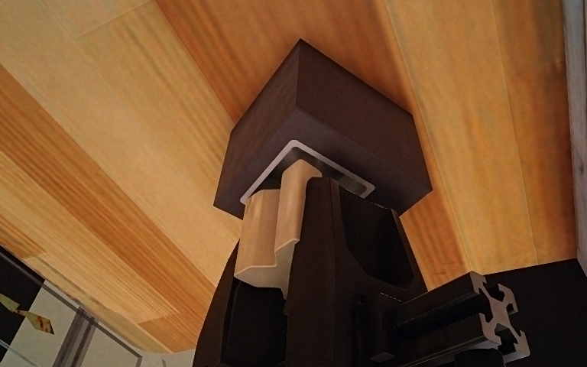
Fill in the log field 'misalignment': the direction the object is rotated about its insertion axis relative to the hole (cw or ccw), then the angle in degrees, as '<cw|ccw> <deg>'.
cw 6

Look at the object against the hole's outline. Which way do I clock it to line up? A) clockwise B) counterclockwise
B

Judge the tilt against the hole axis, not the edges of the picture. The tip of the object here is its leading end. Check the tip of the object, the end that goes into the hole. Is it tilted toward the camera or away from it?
Toward the camera

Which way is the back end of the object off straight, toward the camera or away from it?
Away from the camera, by 7°.

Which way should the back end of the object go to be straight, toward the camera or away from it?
Toward the camera, by 7°.
